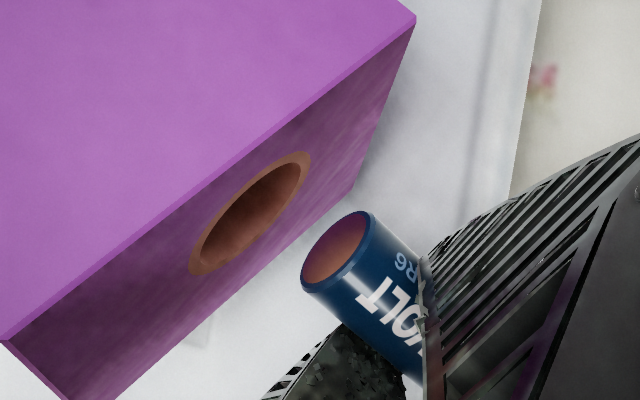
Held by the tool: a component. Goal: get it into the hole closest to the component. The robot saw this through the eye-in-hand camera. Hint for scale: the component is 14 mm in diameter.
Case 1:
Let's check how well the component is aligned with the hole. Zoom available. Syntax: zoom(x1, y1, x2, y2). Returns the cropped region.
zoom(150, 80, 470, 400)
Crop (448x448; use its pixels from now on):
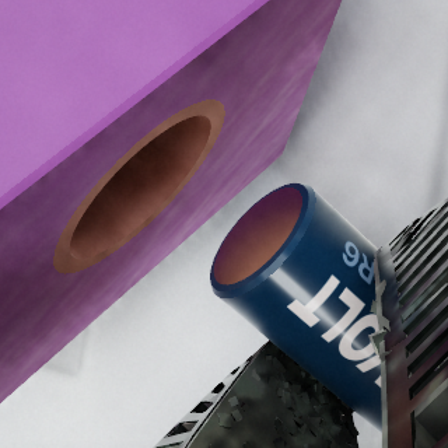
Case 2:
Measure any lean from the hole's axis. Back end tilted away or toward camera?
away
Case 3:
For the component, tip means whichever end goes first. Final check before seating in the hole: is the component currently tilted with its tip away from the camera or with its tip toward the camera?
It is tilted with its tip 32.8° toward the camera.
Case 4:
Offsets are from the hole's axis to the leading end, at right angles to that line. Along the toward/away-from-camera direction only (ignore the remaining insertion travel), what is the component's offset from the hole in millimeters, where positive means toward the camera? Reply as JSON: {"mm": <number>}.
{"mm": -3.0}
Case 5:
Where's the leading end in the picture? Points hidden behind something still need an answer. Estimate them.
[256, 234]
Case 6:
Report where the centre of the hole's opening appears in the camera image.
[142, 188]
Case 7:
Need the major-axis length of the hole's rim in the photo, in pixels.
193
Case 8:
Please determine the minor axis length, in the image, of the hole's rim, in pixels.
55
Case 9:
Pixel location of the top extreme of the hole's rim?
[209, 119]
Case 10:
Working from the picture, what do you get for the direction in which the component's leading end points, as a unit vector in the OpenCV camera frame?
[-0.70, -0.63, -0.34]
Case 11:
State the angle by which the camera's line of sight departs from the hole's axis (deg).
73.6
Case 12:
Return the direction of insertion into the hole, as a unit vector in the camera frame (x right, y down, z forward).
[-0.71, -0.66, 0.23]
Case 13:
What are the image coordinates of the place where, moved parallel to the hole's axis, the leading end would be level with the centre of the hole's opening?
[180, 162]
